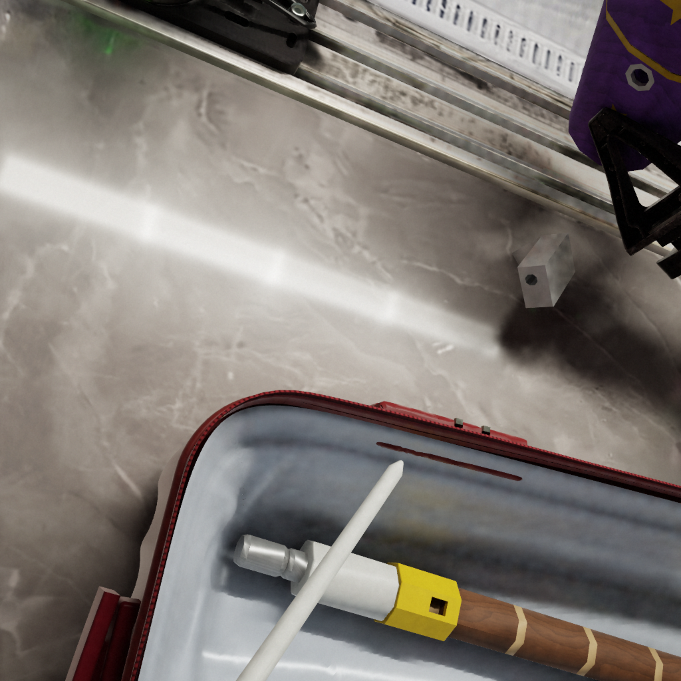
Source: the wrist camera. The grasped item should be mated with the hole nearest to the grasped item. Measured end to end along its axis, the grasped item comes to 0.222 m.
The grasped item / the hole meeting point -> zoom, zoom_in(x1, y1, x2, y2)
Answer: zoom_in(240, 200, 620, 580)
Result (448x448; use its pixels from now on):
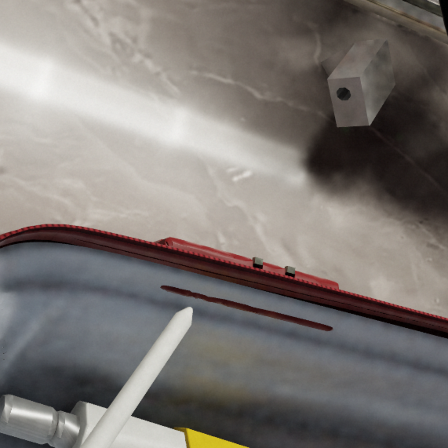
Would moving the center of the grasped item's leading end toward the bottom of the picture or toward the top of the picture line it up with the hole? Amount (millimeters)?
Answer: 6 mm down
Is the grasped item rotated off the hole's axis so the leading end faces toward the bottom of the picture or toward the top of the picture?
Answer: down
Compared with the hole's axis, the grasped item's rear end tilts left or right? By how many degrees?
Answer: 5° right
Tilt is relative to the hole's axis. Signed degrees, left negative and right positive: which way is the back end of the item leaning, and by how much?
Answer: +5°
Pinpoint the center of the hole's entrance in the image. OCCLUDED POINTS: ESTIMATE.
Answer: (343, 94)
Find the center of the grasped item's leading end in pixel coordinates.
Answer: (190, 309)
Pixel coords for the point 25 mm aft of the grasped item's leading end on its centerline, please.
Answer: (162, 349)
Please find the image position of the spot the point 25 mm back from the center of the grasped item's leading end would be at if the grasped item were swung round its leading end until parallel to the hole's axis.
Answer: (154, 357)
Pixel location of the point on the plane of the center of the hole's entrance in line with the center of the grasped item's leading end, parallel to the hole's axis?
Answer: (351, 84)
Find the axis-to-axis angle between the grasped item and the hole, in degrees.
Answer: 11
